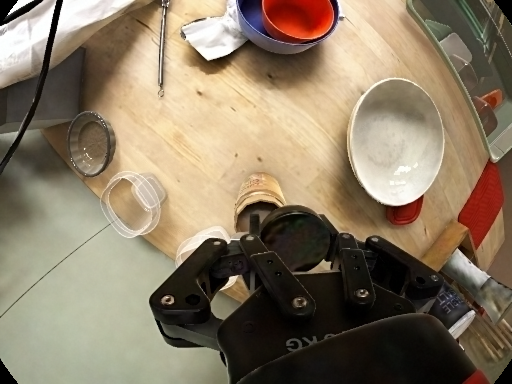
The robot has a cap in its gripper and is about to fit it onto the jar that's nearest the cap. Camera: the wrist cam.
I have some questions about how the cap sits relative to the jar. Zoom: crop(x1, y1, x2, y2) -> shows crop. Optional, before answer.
crop(200, 100, 390, 290)
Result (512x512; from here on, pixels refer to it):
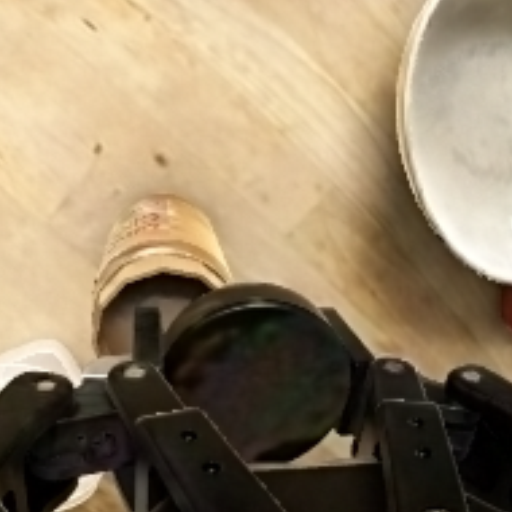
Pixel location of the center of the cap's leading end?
(248, 366)
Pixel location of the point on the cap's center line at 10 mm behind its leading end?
(254, 386)
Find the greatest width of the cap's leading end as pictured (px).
182
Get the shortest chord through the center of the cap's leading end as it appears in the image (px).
156
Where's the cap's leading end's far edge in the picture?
(260, 438)
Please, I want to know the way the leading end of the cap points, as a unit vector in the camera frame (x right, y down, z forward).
[0.00, -0.29, 0.96]
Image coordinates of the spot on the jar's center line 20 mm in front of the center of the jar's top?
(170, 372)
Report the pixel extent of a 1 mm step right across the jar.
3.6
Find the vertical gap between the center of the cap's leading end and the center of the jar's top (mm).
15
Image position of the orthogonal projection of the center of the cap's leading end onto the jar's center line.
(169, 362)
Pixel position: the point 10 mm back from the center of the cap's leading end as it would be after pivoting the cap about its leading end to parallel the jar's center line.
(254, 386)
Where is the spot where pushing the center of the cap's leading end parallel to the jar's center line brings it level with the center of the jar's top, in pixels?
(239, 341)
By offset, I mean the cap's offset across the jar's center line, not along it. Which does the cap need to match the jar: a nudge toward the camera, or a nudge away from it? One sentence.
It needs a nudge toward the camera.
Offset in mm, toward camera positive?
-6 mm
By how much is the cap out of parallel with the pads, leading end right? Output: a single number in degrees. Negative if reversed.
2
